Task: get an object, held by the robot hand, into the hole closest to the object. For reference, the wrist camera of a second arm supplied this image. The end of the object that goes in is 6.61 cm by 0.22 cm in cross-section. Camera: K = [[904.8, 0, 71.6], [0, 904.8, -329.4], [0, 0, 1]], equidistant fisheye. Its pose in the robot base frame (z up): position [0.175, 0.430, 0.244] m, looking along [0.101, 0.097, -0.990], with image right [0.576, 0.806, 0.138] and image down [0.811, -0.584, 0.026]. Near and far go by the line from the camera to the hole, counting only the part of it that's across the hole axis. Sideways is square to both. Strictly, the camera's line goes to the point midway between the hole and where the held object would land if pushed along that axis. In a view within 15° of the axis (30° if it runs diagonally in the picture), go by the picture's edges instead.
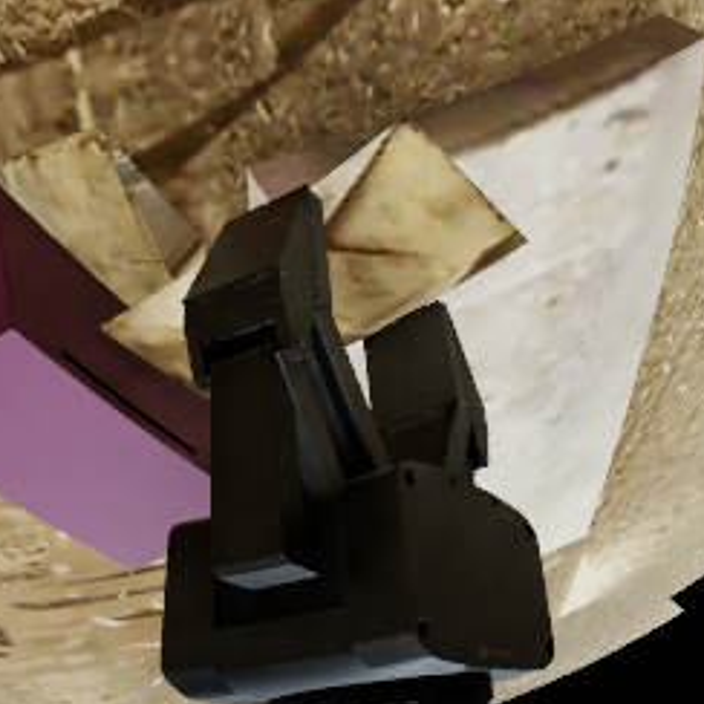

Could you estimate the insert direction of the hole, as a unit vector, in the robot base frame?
[0.00, -1.00, 0.00]

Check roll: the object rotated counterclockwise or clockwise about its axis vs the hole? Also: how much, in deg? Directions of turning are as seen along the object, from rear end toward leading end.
Counterclockwise, 2°

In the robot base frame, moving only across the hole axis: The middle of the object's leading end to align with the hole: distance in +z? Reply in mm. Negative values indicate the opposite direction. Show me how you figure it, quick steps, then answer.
Move down in the image ≈ 6.1 mm, along [0.69, 0.00, 0.72]
Move away from the camera ≈ -34.1 mm, along [0.72, 0.00, -0.69]
z: 6.1 × 0.72 + -34.1 × -0.69 = 27.9 mm
Answer: 27.9

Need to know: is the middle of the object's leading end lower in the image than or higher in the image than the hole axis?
Higher

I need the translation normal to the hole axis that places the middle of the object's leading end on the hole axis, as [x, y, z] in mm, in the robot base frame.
[-20.4, 0.0, 28.0]

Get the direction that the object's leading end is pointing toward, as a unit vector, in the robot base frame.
[0.08, -0.98, -0.19]

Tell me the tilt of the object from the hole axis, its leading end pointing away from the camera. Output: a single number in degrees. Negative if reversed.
11

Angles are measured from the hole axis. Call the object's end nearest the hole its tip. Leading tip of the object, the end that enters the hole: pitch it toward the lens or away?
Toward the lens

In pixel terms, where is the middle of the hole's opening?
[134, 408]

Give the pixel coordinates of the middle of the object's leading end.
[163, 369]

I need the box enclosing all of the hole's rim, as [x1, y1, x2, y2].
[59, 347, 199, 458]

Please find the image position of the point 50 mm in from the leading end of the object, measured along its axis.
[303, 295]

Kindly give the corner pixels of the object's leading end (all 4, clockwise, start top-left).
[100, 326], [218, 400], [219, 405], [100, 331]

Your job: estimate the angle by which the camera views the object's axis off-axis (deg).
64°

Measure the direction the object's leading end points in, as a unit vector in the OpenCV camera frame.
[-0.77, 0.63, 0.10]

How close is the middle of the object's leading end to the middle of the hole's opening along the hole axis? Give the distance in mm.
3.7 mm

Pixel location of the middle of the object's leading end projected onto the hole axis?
[145, 402]

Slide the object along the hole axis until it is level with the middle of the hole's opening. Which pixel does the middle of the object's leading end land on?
[153, 375]
